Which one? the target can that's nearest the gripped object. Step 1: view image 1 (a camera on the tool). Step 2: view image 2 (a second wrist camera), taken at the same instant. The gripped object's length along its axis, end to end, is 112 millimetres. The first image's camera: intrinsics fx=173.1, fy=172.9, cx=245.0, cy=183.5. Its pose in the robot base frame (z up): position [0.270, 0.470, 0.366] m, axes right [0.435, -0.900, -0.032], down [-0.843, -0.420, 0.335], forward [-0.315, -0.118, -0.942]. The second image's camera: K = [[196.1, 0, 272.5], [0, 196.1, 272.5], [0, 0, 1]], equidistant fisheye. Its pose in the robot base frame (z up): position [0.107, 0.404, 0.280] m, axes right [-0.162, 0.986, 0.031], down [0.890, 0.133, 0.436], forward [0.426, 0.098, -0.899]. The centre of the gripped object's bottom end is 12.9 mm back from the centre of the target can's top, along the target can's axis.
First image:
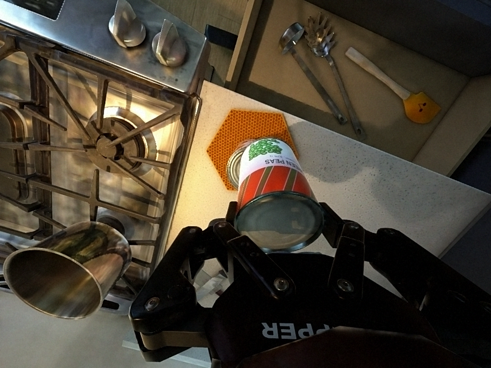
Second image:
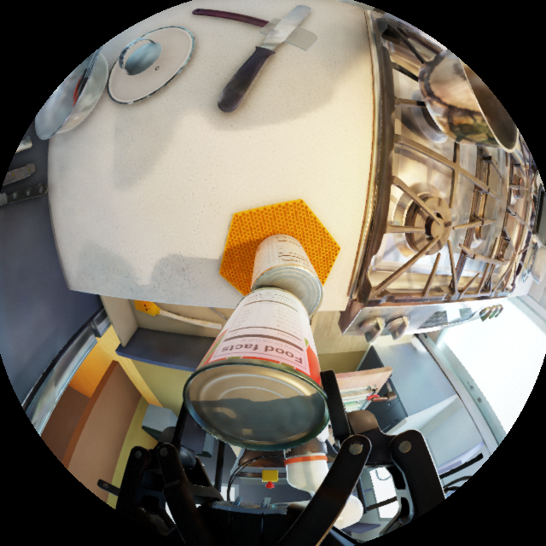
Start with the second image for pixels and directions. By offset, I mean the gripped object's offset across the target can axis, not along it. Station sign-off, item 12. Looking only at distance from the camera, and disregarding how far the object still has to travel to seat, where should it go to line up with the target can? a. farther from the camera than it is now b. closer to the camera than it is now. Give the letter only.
b
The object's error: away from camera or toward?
Away from the camera.
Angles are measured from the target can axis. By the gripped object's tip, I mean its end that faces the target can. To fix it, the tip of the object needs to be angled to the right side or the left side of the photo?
It needs to be angled to the left side.
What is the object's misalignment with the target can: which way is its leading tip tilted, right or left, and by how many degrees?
Right, 4 degrees
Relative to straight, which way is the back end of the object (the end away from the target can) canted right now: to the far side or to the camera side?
Camera side
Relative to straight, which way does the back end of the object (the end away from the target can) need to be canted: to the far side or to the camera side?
Far side
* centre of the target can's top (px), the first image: [251, 171]
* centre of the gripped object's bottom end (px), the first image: [267, 163]
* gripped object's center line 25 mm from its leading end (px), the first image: [269, 173]
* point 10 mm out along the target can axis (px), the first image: [251, 173]
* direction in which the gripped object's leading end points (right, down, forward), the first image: [0.01, -0.58, 0.82]
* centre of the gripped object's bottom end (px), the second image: [270, 324]
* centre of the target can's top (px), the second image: [287, 299]
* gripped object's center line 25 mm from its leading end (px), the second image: [268, 336]
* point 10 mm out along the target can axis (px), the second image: [288, 305]
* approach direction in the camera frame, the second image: [-0.03, -0.44, 0.90]
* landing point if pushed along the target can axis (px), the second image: [270, 316]
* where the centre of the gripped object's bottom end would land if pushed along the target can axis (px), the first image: [266, 161]
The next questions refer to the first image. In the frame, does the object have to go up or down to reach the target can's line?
It has to go down in the frame.
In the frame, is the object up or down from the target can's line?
It's up from the line in the frame.
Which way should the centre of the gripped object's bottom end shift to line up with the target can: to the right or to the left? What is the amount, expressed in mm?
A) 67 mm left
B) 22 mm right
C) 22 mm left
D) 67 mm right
C
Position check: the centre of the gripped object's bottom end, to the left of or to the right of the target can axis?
right
